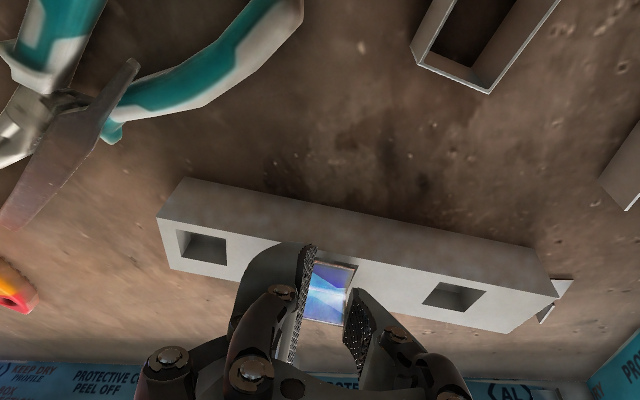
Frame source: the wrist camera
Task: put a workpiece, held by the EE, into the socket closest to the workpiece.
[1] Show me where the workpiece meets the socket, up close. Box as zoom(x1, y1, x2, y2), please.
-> zoom(250, 220, 370, 340)
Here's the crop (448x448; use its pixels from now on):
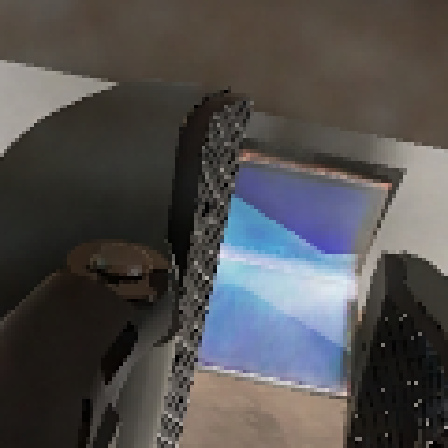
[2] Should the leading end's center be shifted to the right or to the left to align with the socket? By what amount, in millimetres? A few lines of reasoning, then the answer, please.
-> Leading end at (294, 216), socket at (297, 200)
Gap along the axis ≈ 2.6 mm
Pushed straight in, it lands at (295, 200)
Its miss has a component of 2.1 px to the left
Scale that way ≈ 7.49 px/mm
Offset = 2.1 / 7.49 = 0.3 mm
Final answer: 0.3 mm right
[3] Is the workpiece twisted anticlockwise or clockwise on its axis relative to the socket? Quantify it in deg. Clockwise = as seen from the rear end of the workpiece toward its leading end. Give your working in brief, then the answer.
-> Across its leading end, its midline runs from (215, 200) to (372, 232)
Matched to the socket, that would run from (216, 200) to (372, 233)
So it's rolled about 1° anticlockwise
Final answer: 1 degree anticlockwise
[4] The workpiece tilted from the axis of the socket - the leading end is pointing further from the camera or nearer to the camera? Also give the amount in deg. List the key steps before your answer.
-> Leading end at (294, 216)
10 mm back along its center line: (289, 273)
If it were straight, that would be at (287, 285)
The difference has a component of 9.7 px nearer to the camera
At about 4.26 px/mm, that's 9.7 / 4.26 = 2.3 mm
Its rear end leans asin(2.3 / 10) = 13° that way, so its leading end points further from the camera
Final answer: 13 degrees further
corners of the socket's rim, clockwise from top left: (223, 133), (406, 170), (364, 260), (198, 228)
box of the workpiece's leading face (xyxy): [203, 144, 390, 284]
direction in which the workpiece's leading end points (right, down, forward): [0.08, -0.48, 0.87]
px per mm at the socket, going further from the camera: 4.3
